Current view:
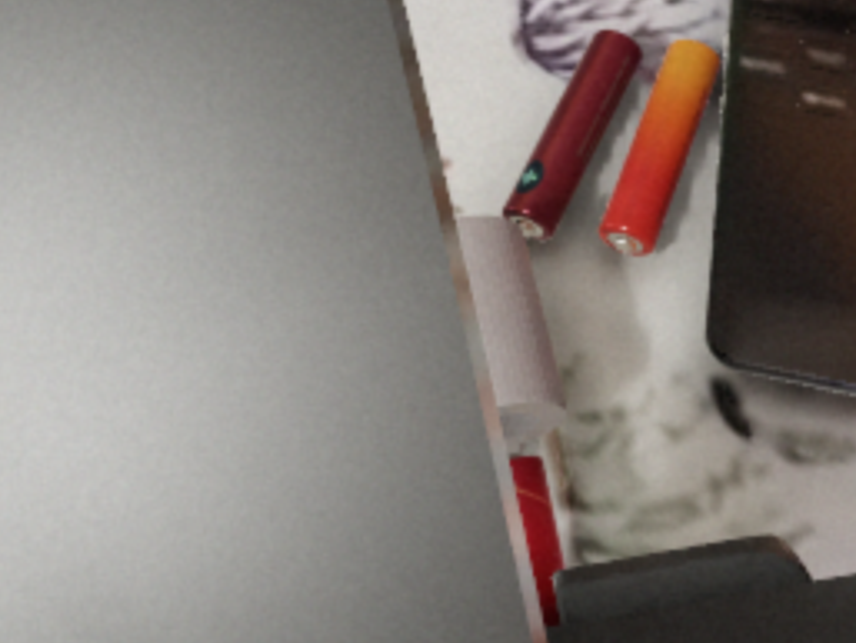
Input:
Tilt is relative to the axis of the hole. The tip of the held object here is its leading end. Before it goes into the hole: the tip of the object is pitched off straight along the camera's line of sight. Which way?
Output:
Toward the lens
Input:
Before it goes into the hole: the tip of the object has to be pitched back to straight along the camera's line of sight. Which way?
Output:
Away from the lens
